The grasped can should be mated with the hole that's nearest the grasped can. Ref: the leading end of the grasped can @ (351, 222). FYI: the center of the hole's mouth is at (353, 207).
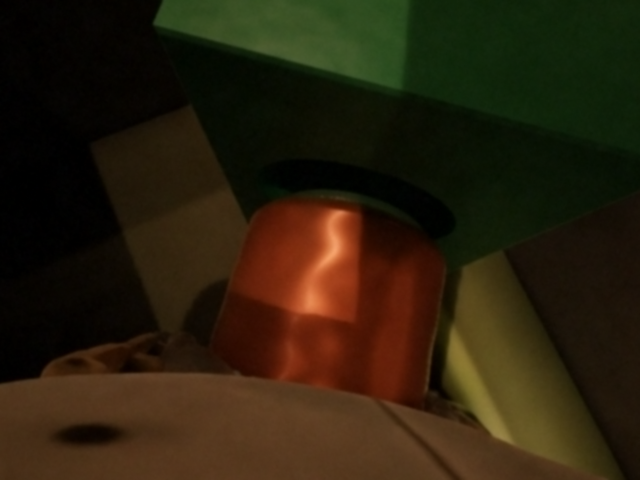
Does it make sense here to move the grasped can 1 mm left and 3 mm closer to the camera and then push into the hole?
Not yet. Swing the grasped can's rear end 5 deg farther from the camera, pivoting on its leading end. Then make that move, and slide it straight in.
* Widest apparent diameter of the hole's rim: 205 px
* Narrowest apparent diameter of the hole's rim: 67 px
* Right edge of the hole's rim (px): (451, 232)
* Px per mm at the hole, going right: 3.0
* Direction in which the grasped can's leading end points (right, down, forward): [0.25, -0.92, 0.31]
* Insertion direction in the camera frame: [0.26, -0.94, 0.23]
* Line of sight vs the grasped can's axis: 68 deg
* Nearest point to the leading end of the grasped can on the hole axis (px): (349, 219)
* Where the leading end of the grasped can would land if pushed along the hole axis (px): (354, 211)
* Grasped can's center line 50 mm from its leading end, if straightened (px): (313, 371)
